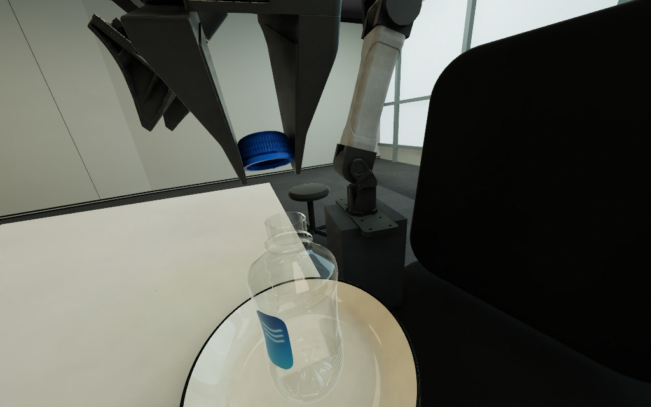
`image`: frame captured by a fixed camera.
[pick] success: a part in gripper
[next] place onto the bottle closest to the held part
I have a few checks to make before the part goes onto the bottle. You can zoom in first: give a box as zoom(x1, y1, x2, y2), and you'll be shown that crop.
zoom(220, 120, 370, 270)
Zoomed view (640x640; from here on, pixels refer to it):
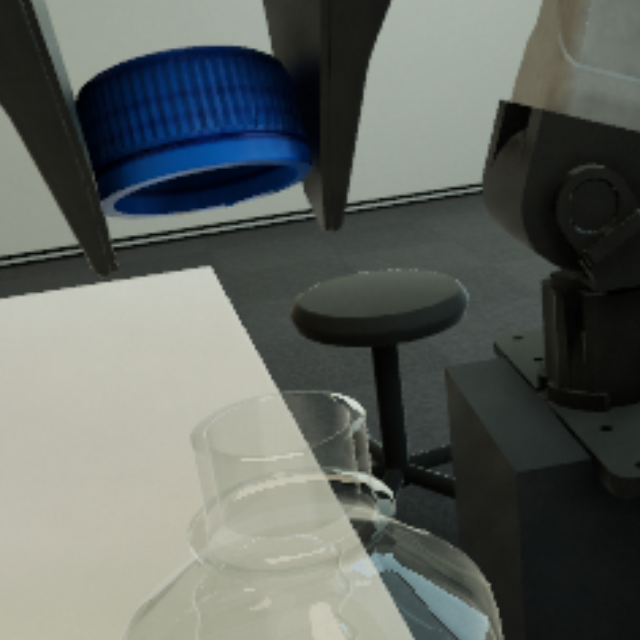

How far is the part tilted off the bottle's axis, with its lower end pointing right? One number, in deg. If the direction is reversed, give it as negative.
4

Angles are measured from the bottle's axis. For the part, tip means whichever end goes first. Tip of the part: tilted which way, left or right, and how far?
4° to the right

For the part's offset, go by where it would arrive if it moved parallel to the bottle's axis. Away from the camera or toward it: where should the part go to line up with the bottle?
Toward it

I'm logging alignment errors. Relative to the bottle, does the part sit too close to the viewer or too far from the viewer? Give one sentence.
It sits too far from the viewer.

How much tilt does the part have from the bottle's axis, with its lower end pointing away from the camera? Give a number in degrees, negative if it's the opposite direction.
-20

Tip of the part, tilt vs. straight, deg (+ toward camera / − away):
20°
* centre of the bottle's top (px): (278, 422)
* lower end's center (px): (208, 191)
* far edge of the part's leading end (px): (215, 209)
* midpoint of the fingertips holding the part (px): (210, 232)
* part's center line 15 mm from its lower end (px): (184, 92)
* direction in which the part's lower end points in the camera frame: [0.23, 0.97, 0.02]
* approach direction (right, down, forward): [0.08, 0.93, 0.35]
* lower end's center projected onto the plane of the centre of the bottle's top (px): (244, 405)
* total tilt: 21 deg
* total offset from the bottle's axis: 10.2 mm
